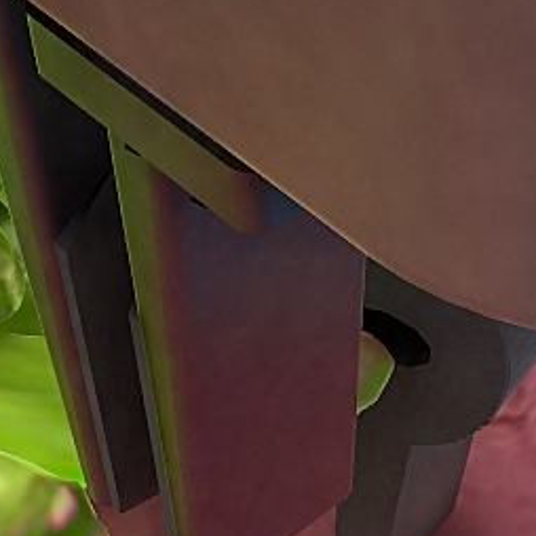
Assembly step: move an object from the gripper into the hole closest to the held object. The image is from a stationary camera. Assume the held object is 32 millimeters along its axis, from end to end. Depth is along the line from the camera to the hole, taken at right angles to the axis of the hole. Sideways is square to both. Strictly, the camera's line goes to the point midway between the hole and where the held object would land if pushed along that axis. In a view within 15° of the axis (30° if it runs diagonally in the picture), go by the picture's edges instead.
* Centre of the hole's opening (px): (384, 337)
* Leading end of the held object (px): (372, 349)
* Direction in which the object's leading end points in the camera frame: [0.72, -0.61, 0.35]
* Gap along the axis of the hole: 2.9 mm
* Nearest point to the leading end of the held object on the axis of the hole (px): (374, 348)
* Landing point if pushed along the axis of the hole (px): (383, 338)
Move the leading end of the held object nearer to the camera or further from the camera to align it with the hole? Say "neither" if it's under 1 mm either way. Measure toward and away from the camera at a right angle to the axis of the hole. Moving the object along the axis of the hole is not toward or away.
neither
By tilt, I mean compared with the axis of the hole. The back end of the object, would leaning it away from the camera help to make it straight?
No
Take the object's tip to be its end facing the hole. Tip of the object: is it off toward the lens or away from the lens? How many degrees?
Toward the lens, 16°
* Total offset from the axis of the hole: 0.4 mm
